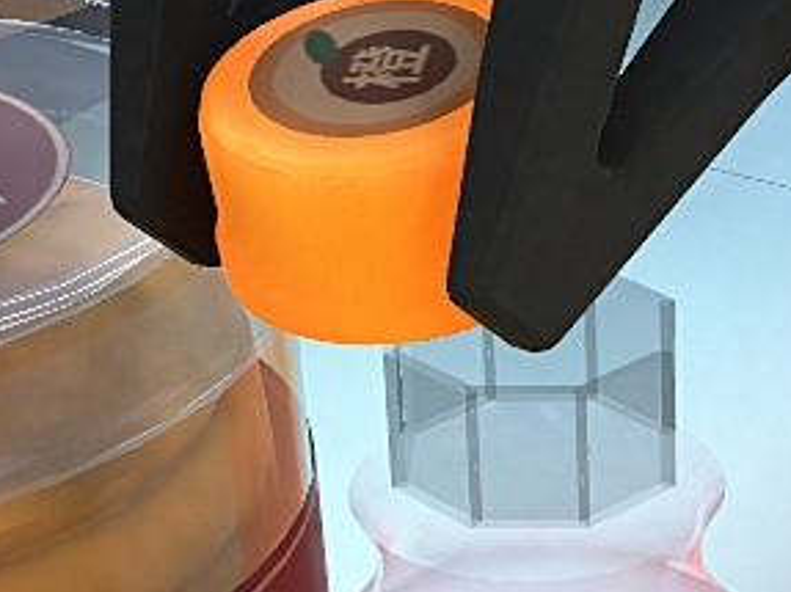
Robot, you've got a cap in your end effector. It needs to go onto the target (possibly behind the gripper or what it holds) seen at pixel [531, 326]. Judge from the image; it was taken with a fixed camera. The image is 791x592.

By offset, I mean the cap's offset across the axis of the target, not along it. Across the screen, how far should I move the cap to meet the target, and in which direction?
9.9 mm to the right
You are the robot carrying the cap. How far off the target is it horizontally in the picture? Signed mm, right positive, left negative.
-9.9 mm
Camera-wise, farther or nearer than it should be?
Farther
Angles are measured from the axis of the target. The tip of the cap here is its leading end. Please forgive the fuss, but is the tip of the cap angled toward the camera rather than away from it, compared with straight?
No
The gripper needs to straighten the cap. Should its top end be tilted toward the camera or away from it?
away
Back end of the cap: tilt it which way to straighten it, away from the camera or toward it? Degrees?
Away from the camera, 8°
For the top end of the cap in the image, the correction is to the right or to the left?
right
